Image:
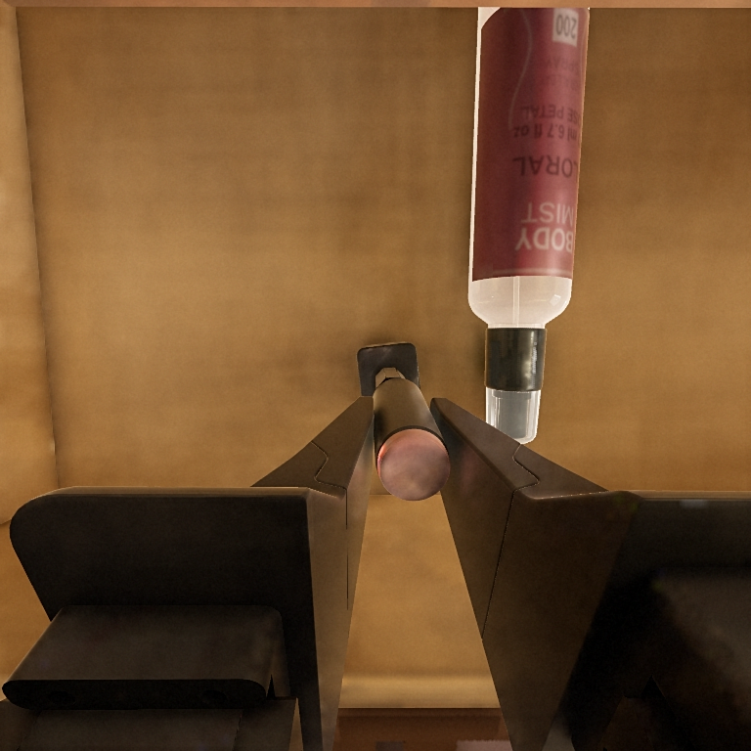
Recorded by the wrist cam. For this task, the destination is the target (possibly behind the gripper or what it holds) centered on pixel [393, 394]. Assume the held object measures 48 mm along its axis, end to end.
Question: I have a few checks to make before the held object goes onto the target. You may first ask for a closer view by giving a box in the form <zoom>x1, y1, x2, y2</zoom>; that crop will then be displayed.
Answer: <zoom>340, 350, 460, 470</zoom>
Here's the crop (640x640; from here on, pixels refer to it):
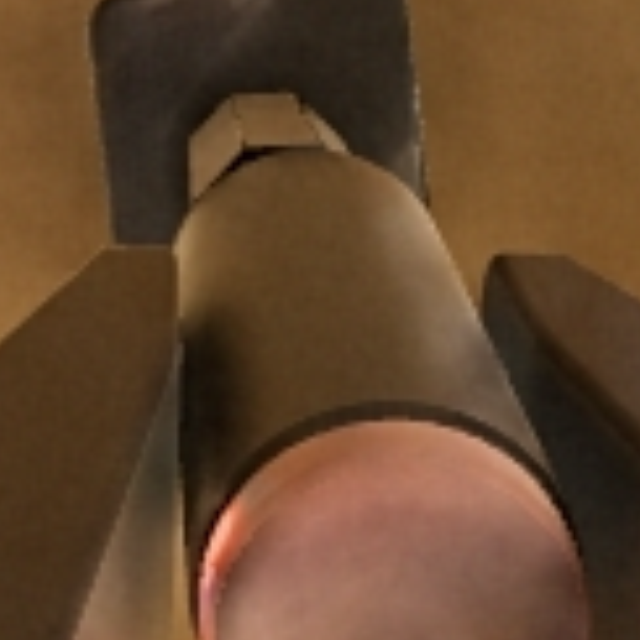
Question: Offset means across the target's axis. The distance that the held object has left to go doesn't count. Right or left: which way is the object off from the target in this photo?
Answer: It's off to the right.
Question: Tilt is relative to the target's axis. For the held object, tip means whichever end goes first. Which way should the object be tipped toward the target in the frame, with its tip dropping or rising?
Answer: dropping
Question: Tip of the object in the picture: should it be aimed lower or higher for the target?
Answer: lower
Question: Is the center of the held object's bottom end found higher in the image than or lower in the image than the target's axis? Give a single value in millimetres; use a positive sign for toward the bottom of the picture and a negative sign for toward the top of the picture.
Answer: 2.1
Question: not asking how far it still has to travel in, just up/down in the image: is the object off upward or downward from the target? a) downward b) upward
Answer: a
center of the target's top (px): [287, 238]
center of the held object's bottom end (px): [307, 284]
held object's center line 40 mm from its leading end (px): [379, 562]
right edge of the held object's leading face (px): [447, 283]
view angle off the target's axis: 9.3°
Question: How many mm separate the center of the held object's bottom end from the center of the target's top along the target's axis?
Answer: Unclear from nearly end-on: roughly 0 to 12 mm. A side view would settle it.
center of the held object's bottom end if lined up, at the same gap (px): [291, 250]
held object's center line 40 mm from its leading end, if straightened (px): [365, 451]
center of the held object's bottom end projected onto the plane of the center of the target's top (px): [303, 270]
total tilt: 7.1°
